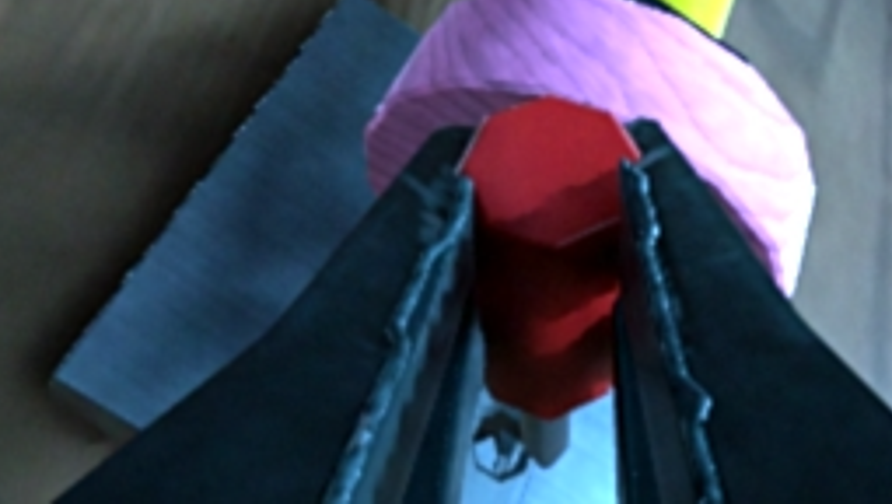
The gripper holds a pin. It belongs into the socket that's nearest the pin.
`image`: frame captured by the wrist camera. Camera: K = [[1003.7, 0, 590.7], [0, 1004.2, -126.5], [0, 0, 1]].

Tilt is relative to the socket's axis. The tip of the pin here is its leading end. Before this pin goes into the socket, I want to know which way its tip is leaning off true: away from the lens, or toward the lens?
Away from the lens
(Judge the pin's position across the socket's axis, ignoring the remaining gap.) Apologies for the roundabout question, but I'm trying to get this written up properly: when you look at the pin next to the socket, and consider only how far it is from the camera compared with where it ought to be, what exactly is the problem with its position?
It's too close to the camera
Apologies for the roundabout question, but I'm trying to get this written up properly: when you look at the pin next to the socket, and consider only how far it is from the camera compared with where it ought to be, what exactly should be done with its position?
Move it farther from the camera
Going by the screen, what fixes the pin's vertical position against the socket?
Bring it higher
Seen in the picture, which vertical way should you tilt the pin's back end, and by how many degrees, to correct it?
Down, 21°
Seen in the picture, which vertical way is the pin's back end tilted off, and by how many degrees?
Up, 21°
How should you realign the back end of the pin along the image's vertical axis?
Tilt it down
